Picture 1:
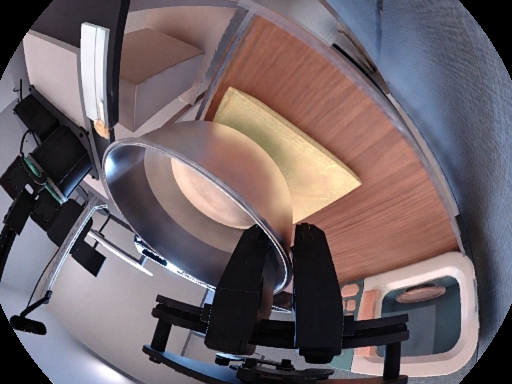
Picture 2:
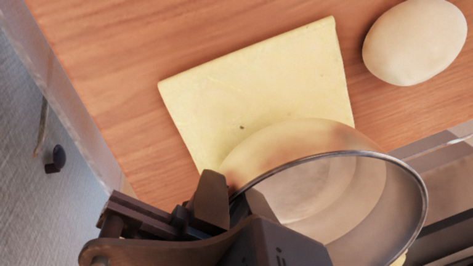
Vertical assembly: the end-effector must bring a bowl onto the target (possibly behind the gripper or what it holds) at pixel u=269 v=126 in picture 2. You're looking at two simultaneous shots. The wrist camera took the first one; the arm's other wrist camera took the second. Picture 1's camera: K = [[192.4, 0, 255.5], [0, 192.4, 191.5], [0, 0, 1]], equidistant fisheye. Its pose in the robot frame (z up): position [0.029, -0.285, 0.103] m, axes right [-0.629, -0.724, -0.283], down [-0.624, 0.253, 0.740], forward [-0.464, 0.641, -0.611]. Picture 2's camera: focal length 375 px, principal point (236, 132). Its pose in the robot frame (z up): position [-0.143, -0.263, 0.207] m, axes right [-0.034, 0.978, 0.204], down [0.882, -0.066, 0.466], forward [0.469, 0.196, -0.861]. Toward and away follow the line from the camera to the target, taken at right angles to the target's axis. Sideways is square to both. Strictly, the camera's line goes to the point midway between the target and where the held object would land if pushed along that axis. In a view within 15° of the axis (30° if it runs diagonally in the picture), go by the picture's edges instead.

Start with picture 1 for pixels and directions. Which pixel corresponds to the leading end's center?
(220, 185)
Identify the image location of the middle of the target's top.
(261, 183)
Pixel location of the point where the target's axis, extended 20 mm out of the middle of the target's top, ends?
(254, 204)
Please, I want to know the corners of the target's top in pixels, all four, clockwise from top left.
(231, 88), (364, 184), (277, 233), (188, 184)
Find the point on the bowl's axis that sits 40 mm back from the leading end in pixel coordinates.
(187, 229)
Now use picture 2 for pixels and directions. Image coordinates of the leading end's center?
(289, 177)
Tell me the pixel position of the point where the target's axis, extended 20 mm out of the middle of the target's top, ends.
(279, 142)
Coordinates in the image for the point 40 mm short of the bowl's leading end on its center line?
(311, 228)
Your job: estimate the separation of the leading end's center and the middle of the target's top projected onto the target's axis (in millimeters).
20 mm
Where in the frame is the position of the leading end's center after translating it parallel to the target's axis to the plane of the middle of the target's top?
(279, 159)
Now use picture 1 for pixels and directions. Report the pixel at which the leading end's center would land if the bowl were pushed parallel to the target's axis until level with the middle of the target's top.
(231, 165)
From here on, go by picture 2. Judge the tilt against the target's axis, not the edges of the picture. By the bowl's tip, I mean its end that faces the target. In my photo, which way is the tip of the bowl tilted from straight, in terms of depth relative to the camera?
Toward the camera
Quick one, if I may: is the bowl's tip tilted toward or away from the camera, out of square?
Toward
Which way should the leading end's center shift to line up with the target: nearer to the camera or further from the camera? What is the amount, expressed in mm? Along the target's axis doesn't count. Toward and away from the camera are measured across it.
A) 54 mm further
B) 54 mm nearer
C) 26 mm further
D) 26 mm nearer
D
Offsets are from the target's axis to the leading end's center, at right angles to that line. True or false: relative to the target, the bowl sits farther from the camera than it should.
True
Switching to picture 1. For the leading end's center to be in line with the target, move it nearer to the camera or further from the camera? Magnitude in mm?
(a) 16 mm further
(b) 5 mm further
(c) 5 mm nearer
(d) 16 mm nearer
b
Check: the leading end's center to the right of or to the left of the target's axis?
left
